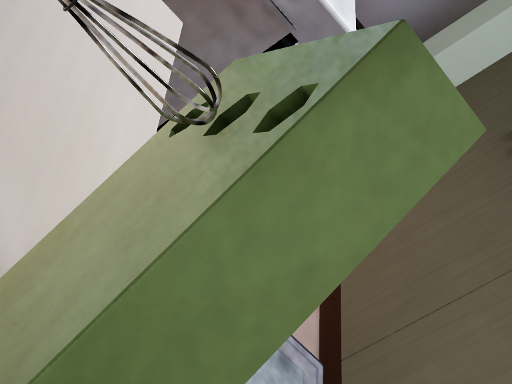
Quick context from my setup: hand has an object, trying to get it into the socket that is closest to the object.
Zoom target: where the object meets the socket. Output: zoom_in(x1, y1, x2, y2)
zoom_in(80, 0, 350, 270)
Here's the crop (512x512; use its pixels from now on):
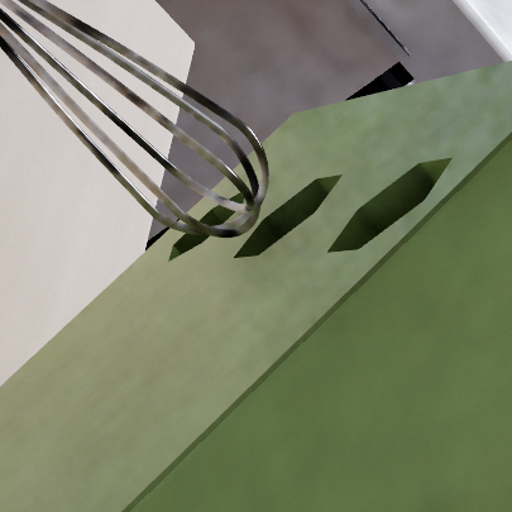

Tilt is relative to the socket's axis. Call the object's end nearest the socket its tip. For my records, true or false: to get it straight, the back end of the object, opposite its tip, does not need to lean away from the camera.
False

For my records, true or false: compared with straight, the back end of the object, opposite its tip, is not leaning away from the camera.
True

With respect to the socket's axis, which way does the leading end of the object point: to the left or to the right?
right

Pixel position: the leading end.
(257, 219)

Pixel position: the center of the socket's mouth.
(287, 216)

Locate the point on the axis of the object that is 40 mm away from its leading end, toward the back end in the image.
(37, 34)

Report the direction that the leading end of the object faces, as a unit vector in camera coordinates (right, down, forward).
[0.72, 0.58, 0.38]

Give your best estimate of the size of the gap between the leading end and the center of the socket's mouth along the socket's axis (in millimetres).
3 mm

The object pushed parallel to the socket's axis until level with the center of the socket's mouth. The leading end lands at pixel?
(268, 232)
